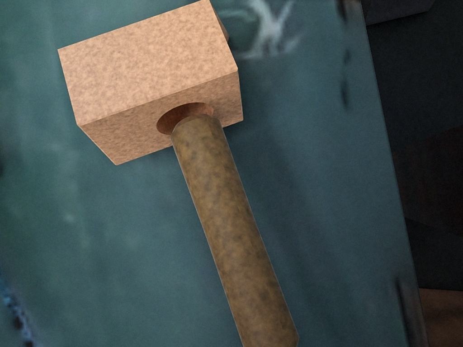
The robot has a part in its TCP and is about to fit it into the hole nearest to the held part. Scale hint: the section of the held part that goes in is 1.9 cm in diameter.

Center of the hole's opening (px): (185, 119)
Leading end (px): (193, 124)
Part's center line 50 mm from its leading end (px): (240, 254)
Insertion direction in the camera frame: [-0.33, -0.88, 0.33]
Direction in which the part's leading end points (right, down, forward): [-0.34, -0.89, 0.31]
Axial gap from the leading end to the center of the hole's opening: 3.0 mm
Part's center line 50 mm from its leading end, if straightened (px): (239, 253)
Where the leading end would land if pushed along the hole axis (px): (190, 117)
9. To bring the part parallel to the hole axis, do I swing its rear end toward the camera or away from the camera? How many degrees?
Toward, 1°
